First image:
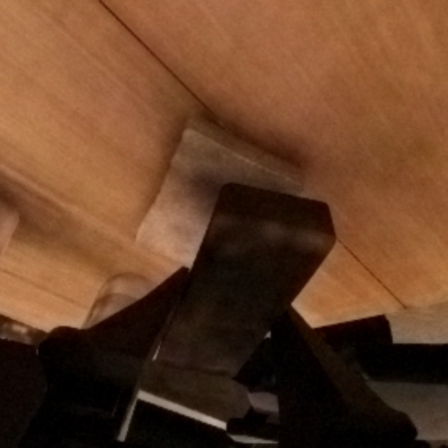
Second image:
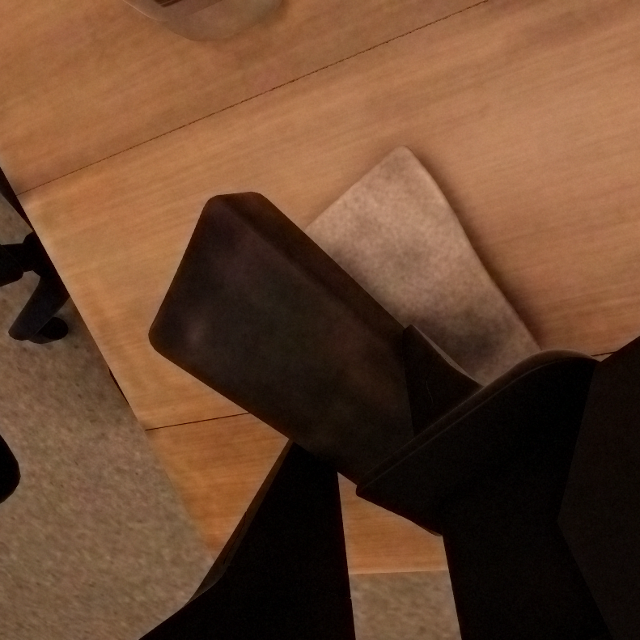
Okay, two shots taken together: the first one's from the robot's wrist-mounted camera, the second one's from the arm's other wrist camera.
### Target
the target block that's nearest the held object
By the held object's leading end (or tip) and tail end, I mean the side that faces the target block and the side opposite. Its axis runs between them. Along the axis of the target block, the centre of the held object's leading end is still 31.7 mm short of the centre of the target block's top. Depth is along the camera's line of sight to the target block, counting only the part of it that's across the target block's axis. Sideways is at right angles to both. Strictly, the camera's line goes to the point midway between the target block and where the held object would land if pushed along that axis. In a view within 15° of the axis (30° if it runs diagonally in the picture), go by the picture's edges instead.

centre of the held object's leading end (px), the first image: [233, 275]
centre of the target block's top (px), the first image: [205, 221]
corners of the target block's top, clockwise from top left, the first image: [184, 129], [306, 190], [219, 277], [131, 244]
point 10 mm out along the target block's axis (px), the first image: [202, 234]
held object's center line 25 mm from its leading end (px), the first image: [228, 315]
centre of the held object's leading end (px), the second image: [364, 370]
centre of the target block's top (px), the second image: [416, 307]
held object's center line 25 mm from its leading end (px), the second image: [356, 414]
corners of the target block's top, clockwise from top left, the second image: [279, 246], [406, 139], [553, 368], [423, 434]
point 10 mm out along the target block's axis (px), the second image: [413, 313]
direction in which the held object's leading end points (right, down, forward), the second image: [-0.01, -0.43, 0.90]
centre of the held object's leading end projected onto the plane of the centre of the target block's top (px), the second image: [381, 340]
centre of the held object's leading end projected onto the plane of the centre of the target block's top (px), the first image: [240, 231]
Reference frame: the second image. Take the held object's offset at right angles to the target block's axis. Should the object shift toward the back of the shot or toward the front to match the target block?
Toward the front
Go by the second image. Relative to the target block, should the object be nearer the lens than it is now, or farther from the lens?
Nearer
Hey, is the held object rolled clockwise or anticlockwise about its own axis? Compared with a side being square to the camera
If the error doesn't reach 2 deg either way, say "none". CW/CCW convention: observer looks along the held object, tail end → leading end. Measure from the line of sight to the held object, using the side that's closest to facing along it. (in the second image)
clockwise
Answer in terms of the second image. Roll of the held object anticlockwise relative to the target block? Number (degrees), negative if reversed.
8
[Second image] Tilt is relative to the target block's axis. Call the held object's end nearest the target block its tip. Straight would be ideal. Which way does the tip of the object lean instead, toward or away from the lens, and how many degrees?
Toward the lens, 3°
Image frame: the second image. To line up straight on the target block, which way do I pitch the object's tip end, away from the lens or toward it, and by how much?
Away from the lens, 3°
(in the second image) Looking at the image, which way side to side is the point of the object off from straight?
Left
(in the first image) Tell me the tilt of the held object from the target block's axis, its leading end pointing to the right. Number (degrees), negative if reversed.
-1
